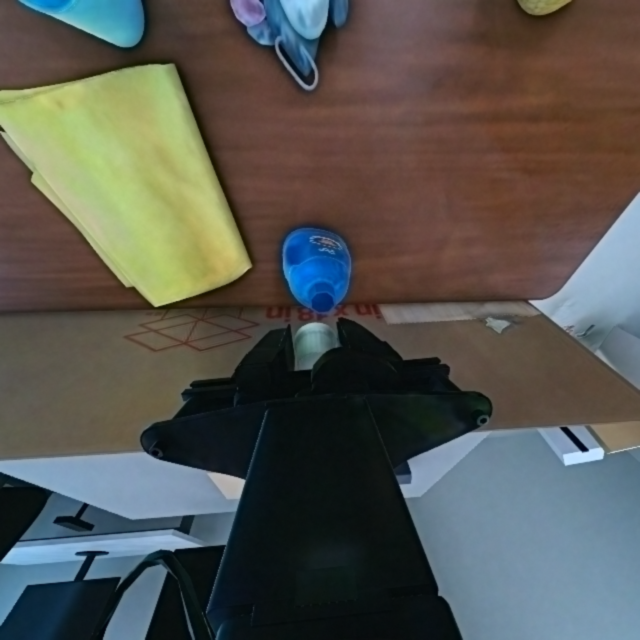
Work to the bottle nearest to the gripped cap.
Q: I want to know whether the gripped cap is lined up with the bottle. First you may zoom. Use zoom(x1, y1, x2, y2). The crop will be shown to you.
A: zoom(260, 260, 380, 380)
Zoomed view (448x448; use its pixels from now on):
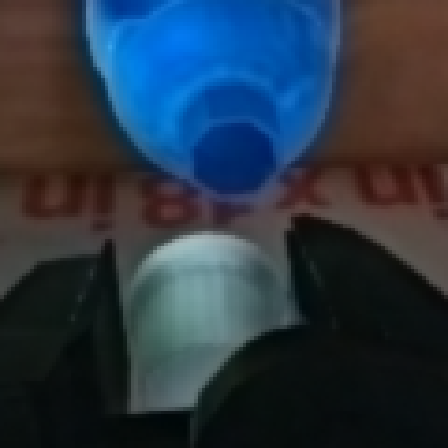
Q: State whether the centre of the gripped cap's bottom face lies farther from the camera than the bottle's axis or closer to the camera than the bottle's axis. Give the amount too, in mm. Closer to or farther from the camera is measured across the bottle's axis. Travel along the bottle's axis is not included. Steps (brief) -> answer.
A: Leading end at [207, 296], bottle at [234, 159]
Gap along the axis ≈ 32.9 mm
Pushed straight on, it lands at [200, 183]
Its miss has a component of 20.4 px farther from the camera
Scale that way ≈ 4.22 px/mm
Offset = 20.4 / 4.22 = 4.8 mm
So: Farther, 4.8 mm
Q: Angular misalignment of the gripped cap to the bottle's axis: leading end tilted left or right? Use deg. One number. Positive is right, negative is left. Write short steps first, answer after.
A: Leading end at [207, 296]
10 mm back along its center line: [209, 335]
If it were straight, that would be at [210, 340]
The difference has a component of 0.5 px right
At about 6.46 px/mm, that's 0.5 / 6.46 = 0.1 mm
Its tail end leans asin(0.1 / 10) = 1° that way, so its leading end points left
So: -1
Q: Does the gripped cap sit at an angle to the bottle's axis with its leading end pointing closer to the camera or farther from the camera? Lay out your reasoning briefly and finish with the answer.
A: If it were straight, the gripped cap would be seen about 43° from end-on
It's seen about 38° from end-on
Its tail end leans 43 - 38 = 5° closer to the camera, so its leading end points farther from the camera
So: Farther
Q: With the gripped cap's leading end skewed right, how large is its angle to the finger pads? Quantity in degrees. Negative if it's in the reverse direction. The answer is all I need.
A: 0
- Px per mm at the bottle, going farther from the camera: 4.3
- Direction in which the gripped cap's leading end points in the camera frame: [-0.06, -0.53, 0.84]
